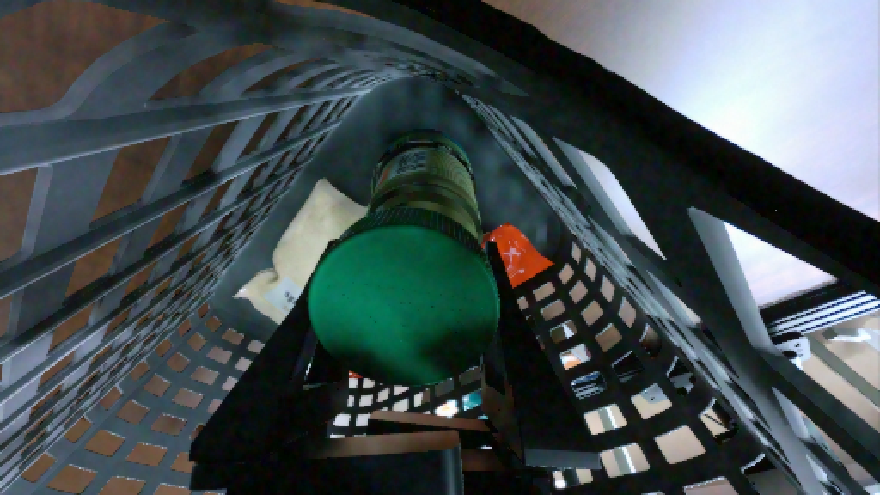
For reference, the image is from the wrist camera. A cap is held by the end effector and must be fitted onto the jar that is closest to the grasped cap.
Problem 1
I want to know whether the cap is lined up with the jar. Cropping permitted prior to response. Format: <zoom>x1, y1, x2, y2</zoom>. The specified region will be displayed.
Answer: <zoom>200, 110, 500, 410</zoom>
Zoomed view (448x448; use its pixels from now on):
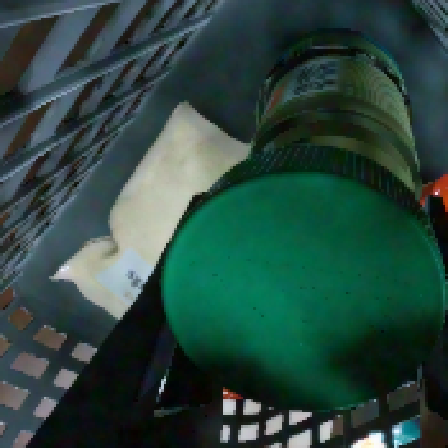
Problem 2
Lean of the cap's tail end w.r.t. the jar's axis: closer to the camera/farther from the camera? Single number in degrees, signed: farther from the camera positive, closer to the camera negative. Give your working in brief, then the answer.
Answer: If it were straight, the cap would be seen about 46° from end-on
It's seen about 31° from end-on
Its tail end leans 46 - 31 = 15° closer to the camera, so its leading end points farther from the camera
=> -15
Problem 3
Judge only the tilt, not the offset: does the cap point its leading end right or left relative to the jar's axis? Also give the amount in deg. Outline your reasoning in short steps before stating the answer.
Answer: Leading end at [313, 264]
20 mm back along its center line: [304, 308]
If it were straight, that would be at [306, 325]
The difference has a component of 3.2 px left
At about 4.33 px/mm, that's 3.2 / 4.33 = 0.7 mm
Its tail end leans asin(0.7 / 20) = 2° that way, so its leading end points right
=> 2 deg right
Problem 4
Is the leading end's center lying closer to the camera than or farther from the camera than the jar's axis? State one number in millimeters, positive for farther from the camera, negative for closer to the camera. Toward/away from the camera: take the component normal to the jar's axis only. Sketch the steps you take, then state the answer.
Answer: Leading end at [313, 264], jar at [330, 212]
Gap along the axis ≈ 32.1 mm
Pushed straight on, it lands at [321, 194]
Its miss has a component of 16.9 px closer to the camera
Scale that way ≈ 2.31 px/mm
Offset = 16.9 / 2.31 = 7.3 mm
=> -7.3
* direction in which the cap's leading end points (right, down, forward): [0.00, -0.37, 0.93]
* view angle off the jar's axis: 39 deg
